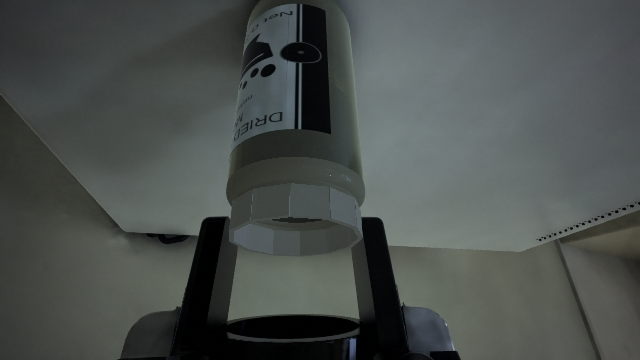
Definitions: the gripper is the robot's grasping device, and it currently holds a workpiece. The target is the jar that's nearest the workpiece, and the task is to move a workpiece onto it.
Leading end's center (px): (293, 324)
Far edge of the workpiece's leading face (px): (293, 313)
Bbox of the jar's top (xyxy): [228, 215, 362, 256]
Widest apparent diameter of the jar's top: 134 px
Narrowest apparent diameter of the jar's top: 41 px
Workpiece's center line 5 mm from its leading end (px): (292, 344)
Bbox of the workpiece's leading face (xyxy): [209, 313, 373, 342]
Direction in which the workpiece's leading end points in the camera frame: [0.00, -0.96, 0.26]
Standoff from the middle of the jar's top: 22.0 mm
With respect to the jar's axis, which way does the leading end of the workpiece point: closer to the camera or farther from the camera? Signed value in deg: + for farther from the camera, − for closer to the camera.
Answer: -12.5
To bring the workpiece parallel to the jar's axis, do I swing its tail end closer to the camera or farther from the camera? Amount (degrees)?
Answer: 12.5° closer
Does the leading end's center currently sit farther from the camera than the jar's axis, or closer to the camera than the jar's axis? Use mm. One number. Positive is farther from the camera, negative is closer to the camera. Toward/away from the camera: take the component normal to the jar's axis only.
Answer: +8.6
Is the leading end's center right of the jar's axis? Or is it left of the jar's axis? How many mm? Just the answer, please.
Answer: 0.4 mm left
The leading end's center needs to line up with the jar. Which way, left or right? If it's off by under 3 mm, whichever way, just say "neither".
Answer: neither
